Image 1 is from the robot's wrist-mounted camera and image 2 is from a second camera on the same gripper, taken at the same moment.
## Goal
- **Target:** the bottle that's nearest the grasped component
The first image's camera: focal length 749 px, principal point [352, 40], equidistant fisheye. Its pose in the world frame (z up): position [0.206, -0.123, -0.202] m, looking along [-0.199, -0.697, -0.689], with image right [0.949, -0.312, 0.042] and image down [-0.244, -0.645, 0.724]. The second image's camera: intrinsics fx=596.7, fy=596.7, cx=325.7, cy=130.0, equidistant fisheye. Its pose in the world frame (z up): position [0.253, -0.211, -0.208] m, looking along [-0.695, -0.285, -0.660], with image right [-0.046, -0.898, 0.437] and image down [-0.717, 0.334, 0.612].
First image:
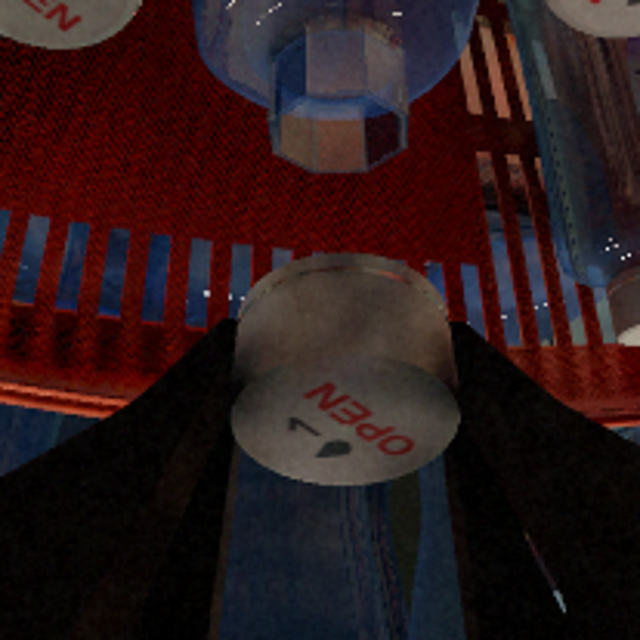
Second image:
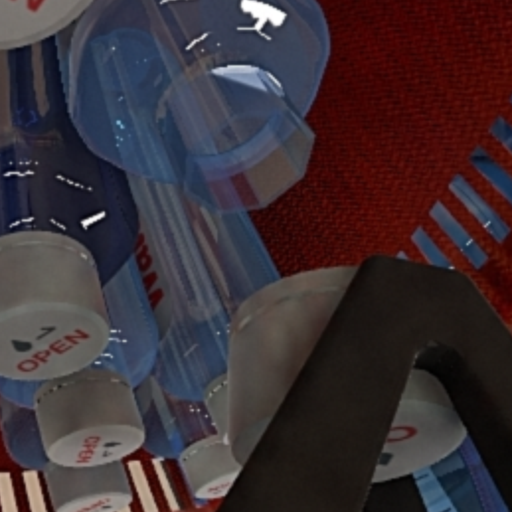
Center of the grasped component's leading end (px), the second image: [338, 332]
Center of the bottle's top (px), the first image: [339, 135]
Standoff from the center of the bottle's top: 37 mm
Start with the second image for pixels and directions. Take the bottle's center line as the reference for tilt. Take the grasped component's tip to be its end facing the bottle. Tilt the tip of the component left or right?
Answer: Left
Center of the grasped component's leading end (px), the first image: [342, 329]
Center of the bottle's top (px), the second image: [249, 164]
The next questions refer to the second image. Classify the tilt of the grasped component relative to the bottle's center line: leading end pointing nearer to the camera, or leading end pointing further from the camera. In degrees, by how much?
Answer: Further, 10.9°
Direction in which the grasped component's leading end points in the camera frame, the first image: [-0.03, -0.41, 0.91]
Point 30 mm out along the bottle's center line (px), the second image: [319, 291]
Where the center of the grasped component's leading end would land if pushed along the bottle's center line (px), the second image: [247, 167]
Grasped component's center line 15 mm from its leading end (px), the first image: [344, 405]
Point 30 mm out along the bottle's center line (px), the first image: [345, 287]
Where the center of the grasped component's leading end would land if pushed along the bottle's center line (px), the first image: [335, 134]
